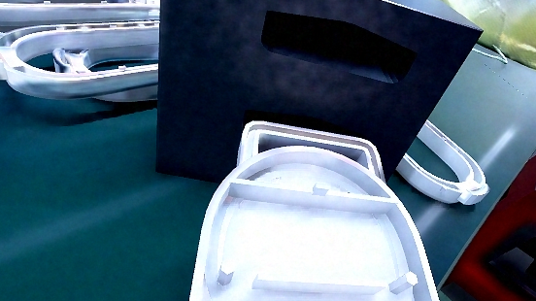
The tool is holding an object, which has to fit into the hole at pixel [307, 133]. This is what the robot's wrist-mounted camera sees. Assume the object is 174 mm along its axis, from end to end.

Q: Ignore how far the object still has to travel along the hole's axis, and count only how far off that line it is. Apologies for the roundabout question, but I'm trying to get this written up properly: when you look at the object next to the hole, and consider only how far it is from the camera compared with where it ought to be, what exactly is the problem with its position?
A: It's too close to the camera
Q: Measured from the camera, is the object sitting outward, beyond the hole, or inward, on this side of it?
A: Inward
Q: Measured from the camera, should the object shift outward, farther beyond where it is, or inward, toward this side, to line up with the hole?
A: Outward
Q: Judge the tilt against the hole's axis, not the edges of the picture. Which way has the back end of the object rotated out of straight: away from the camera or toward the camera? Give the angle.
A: Away from the camera, 12°
